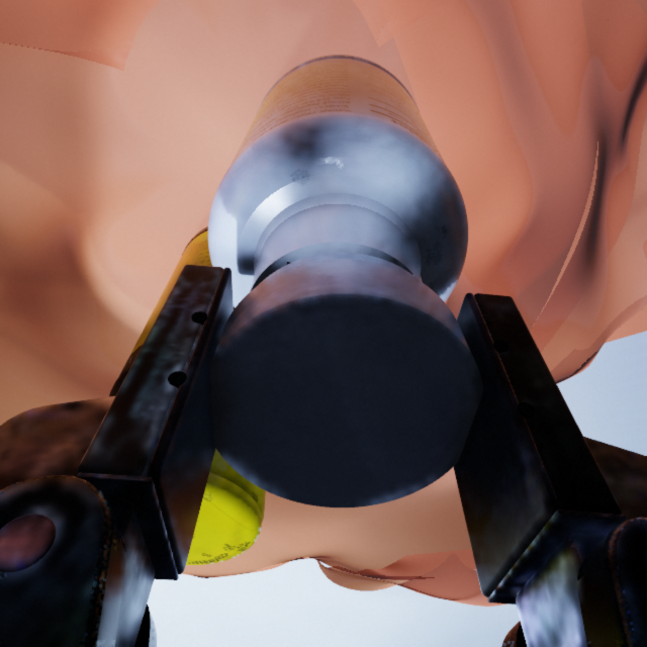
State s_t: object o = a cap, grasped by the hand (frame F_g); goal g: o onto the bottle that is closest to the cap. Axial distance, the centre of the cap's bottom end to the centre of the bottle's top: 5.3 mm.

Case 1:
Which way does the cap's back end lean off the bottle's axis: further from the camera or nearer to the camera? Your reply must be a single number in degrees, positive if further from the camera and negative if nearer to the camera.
-8

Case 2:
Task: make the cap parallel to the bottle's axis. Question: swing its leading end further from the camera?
no

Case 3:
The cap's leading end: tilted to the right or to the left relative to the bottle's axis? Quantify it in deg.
left, 1°

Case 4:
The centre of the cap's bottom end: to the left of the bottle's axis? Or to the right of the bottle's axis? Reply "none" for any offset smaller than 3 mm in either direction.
none

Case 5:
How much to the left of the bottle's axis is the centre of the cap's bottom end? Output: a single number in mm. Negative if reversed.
-1

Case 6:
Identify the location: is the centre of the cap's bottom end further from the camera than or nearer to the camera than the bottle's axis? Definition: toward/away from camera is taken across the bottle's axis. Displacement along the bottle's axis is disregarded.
further

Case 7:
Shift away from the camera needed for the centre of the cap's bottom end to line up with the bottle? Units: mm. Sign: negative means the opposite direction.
-2

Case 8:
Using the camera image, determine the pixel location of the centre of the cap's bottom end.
(340, 351)

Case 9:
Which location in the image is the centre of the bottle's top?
(336, 322)

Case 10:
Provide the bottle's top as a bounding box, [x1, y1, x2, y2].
[245, 241, 429, 385]

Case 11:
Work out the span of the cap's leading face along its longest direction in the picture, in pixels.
214 px

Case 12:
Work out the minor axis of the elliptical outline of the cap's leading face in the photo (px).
177 px

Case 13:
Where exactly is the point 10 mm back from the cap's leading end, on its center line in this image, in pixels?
(341, 389)

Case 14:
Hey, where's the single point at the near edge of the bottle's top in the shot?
(336, 241)

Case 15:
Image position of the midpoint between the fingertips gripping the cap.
(341, 325)

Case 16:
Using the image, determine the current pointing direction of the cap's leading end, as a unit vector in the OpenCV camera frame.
[0.01, -0.52, 0.85]

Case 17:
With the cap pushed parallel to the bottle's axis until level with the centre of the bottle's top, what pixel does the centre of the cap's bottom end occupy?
(340, 332)
